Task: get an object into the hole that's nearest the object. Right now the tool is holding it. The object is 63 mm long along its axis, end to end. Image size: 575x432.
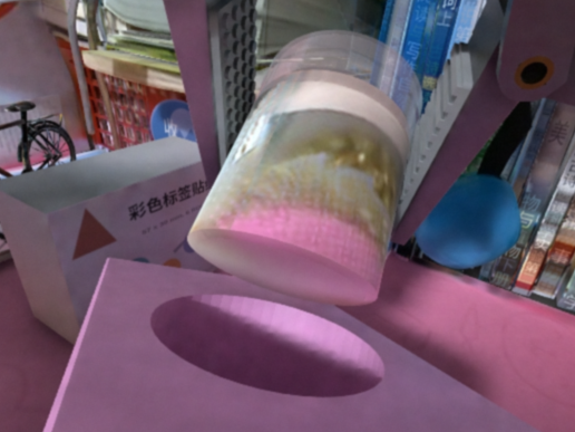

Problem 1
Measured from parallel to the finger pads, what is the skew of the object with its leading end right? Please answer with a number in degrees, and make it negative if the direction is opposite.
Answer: -0.8
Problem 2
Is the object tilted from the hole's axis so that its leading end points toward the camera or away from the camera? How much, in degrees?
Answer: 21.0 degrees toward
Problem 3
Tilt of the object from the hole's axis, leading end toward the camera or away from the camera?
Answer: Toward
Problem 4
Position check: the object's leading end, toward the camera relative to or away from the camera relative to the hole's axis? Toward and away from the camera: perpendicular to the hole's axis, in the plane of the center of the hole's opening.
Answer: Away
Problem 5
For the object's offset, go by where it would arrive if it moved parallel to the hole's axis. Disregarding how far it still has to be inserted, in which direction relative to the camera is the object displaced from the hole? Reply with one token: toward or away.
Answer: away
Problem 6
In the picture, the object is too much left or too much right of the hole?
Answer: Too much left
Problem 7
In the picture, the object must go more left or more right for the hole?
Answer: More right
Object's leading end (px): (278, 276)
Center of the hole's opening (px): (271, 331)
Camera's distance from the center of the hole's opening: 8.8 cm
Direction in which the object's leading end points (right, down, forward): [-0.28, 0.86, -0.44]
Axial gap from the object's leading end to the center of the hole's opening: 1.15 cm
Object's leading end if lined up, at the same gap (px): (283, 283)
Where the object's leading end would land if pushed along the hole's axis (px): (267, 319)
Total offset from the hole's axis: 0.87 cm
